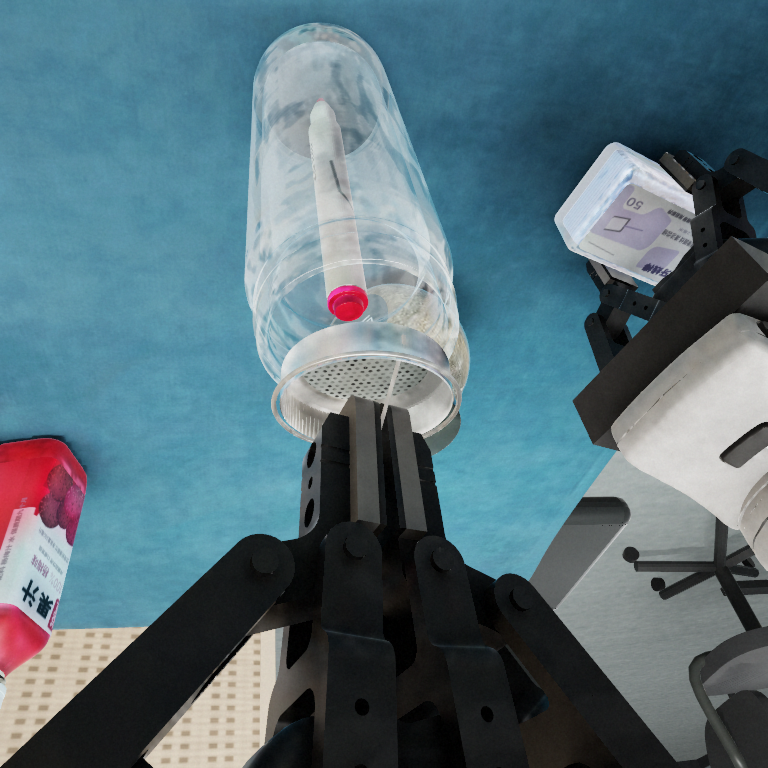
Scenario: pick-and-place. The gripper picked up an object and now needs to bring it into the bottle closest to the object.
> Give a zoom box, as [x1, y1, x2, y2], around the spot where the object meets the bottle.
[210, 200, 550, 540]
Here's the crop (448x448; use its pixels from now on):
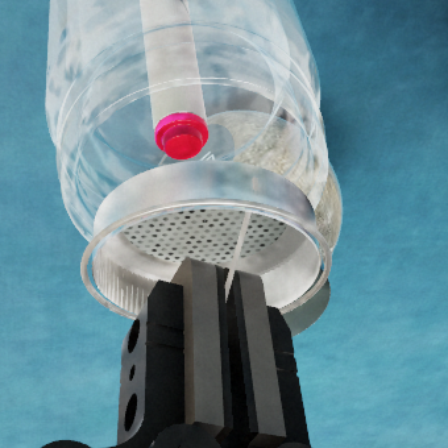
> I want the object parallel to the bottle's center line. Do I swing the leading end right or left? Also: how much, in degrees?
left, 5.5 deg
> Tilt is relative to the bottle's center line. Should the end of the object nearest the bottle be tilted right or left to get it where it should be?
left
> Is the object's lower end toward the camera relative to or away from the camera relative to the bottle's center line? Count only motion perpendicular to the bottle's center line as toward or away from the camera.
away
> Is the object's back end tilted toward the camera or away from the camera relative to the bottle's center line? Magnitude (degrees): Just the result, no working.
away, 11.2 deg
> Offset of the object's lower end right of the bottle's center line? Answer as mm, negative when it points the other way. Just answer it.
0.5
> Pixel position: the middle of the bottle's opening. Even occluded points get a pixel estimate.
(197, 186)
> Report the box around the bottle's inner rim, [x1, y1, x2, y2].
[73, 86, 317, 267]
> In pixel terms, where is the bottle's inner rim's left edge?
(76, 205)
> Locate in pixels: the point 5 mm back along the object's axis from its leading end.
(205, 239)
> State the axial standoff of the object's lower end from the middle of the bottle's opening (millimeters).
9.9 mm
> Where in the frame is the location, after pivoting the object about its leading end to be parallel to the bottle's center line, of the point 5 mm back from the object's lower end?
(207, 235)
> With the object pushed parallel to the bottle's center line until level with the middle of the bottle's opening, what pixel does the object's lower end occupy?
(200, 188)
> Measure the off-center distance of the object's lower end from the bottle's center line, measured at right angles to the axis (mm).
0.8 mm
